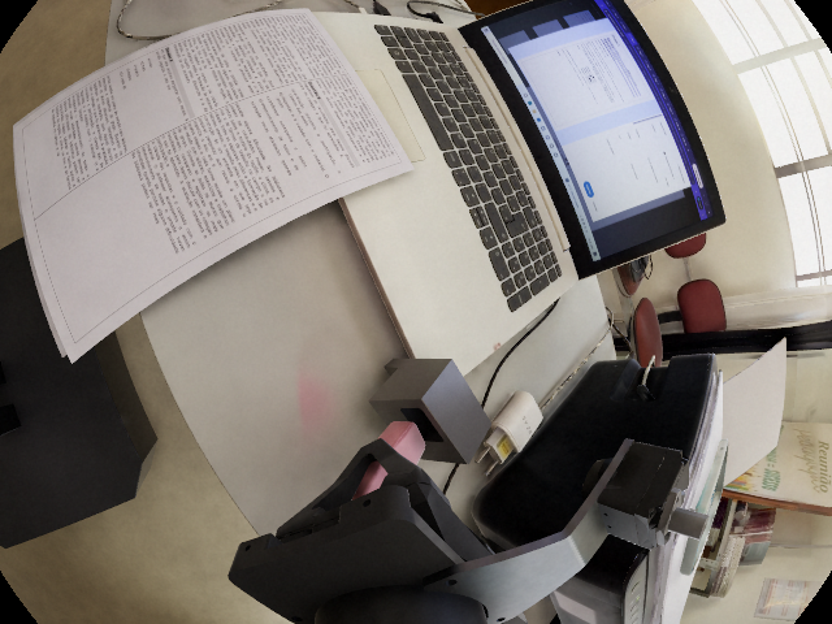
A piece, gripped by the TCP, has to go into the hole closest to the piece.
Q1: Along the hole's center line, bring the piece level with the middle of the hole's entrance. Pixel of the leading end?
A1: (413, 427)
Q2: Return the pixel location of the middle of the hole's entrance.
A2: (422, 425)
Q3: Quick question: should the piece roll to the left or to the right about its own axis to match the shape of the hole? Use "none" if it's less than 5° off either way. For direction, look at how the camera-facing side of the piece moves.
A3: Left
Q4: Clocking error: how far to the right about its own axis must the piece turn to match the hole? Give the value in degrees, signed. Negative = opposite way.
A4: -10
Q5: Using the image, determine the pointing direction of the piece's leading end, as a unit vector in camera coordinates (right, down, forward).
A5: [0.43, -0.47, 0.77]
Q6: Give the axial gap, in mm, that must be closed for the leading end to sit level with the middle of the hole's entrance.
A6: 4 mm
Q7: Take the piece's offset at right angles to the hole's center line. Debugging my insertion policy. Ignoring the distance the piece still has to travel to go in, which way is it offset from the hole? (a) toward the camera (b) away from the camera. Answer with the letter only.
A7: b
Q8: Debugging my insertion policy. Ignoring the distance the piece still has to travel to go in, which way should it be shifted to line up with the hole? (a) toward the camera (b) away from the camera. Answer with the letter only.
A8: a
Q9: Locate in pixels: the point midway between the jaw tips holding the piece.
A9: (386, 461)
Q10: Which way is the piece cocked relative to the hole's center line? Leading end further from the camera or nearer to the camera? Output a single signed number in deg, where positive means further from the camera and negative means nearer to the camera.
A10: 7
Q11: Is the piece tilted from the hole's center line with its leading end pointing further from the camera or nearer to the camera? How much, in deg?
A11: 7° further
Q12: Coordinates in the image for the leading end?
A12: (410, 431)
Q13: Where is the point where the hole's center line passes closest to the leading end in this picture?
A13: (418, 429)
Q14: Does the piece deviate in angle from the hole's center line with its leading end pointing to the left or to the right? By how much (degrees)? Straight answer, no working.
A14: 4° left
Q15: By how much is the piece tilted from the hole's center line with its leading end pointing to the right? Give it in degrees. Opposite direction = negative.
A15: -4
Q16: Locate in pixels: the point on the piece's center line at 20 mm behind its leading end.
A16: (395, 455)
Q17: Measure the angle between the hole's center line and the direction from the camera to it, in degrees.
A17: 62
